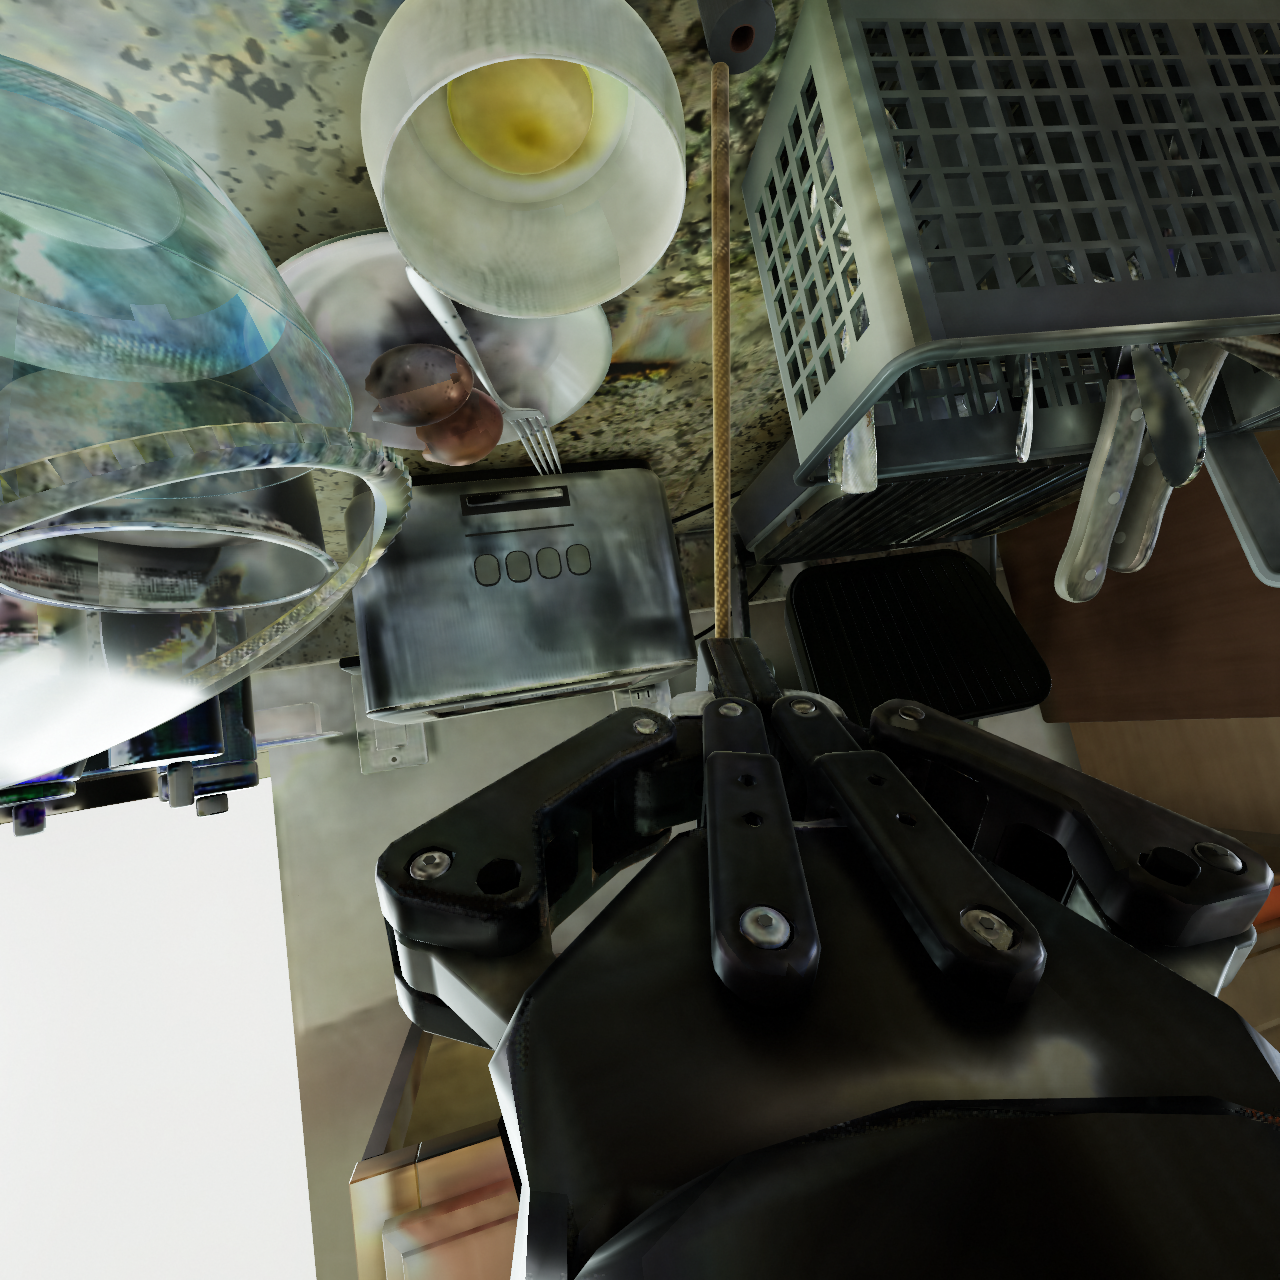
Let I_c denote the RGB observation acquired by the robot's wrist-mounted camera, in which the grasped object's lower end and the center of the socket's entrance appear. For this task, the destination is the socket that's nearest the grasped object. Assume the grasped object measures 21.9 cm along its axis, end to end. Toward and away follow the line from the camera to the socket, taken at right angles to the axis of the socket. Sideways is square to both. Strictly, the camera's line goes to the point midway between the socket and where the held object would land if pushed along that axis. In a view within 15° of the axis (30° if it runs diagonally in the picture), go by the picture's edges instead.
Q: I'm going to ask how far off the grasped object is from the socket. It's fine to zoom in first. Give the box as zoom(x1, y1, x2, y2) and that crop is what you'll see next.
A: zoom(640, 10, 790, 160)
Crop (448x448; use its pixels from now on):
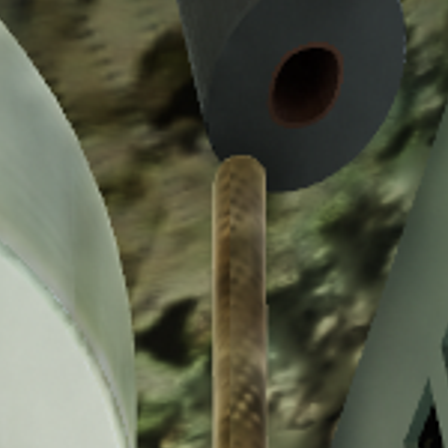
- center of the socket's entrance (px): (305, 85)
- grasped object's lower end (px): (239, 176)
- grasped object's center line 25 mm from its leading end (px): (240, 407)
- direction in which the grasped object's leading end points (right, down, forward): [0.00, -1.00, 0.07]
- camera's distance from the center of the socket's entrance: 26.5 cm
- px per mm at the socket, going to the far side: 9.8
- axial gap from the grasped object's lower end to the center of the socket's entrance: 10.0 mm
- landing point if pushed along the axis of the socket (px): (220, 94)
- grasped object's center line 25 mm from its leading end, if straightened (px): (287, 386)

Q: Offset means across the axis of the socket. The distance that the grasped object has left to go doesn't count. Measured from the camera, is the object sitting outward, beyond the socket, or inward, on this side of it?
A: Inward

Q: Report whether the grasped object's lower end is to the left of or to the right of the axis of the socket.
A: left

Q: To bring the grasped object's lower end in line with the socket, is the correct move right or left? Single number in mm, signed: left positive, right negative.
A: -8.2

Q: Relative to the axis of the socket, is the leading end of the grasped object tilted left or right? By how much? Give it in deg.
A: right, 11.2 deg

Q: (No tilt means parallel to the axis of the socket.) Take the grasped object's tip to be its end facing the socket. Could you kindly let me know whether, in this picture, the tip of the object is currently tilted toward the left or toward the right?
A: The tip is tilted toward the right.
